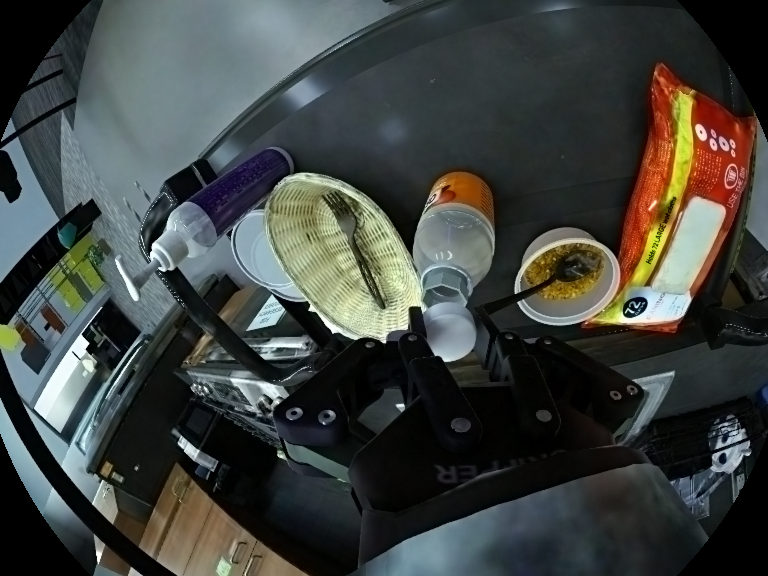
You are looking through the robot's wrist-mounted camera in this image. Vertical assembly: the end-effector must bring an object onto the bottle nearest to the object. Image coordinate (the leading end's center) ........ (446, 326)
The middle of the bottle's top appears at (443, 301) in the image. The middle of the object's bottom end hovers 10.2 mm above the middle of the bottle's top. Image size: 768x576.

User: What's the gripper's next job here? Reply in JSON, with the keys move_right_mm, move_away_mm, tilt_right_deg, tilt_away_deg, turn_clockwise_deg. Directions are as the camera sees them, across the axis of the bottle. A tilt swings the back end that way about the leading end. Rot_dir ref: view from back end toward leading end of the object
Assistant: {"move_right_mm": -4.0, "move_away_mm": -10.0, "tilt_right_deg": -11, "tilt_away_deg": 17, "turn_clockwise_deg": 0}

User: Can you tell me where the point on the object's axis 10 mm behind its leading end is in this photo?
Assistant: (447, 336)

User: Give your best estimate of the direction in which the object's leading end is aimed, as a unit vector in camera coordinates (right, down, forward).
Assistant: [0.09, -0.47, 0.88]

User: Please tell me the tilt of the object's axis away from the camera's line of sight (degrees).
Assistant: 36

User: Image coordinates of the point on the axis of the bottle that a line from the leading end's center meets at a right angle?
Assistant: (441, 314)

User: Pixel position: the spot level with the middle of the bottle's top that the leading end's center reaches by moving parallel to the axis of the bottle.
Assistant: (448, 313)
